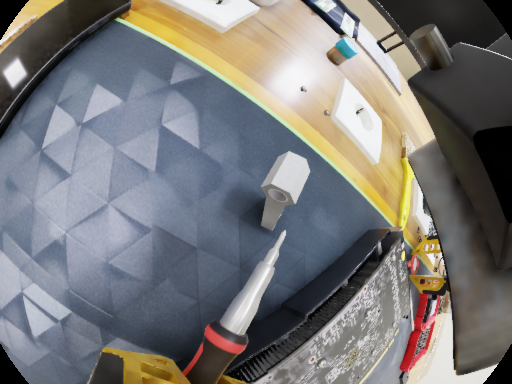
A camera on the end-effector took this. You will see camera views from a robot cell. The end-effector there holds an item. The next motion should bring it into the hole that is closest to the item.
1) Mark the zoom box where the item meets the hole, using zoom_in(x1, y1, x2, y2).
zoom_in(220, 140, 380, 300)
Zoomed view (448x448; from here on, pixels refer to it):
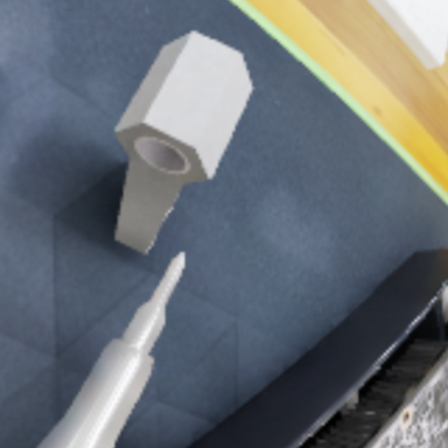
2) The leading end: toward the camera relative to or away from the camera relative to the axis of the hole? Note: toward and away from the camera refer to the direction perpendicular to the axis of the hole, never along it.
toward
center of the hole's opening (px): [161, 155]
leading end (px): [183, 252]
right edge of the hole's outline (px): [185, 167]
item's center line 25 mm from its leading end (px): [97, 415]
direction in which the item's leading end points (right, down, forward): [0.47, -0.78, 0.41]
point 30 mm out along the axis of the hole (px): [66, 331]
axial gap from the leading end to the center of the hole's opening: 13 mm
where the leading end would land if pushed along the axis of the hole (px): [220, 175]
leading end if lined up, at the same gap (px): [122, 228]
